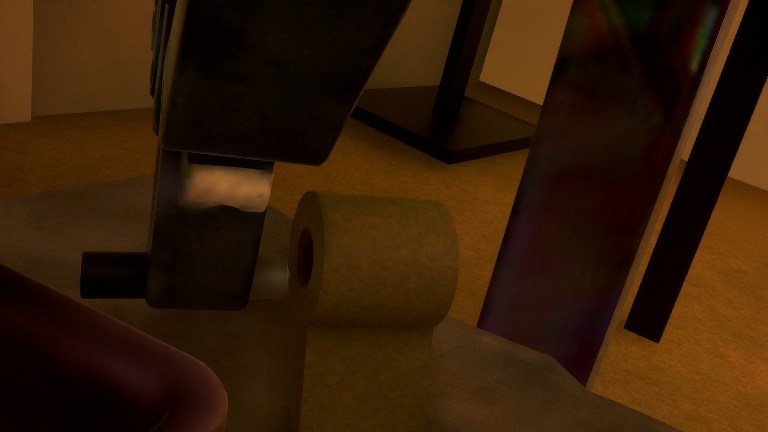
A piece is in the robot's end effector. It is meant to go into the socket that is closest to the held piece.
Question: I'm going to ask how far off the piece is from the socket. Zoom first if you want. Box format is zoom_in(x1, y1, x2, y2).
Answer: zoom_in(200, 170, 370, 340)
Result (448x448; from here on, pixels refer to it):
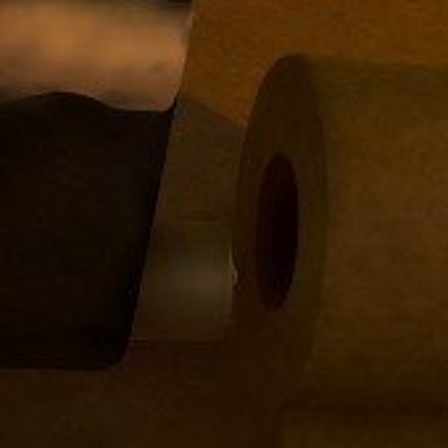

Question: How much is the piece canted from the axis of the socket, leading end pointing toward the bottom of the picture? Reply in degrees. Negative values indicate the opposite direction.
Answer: -1
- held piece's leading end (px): (231, 280)
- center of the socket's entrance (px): (276, 231)
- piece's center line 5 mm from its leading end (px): (175, 279)
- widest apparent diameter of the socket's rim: 162 px
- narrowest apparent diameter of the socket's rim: 43 px
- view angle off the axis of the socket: 75°
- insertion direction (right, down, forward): [0.93, 0.06, 0.37]
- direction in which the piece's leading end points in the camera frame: [0.93, 0.04, 0.35]
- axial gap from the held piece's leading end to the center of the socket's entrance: 4 mm
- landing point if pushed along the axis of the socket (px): (273, 281)
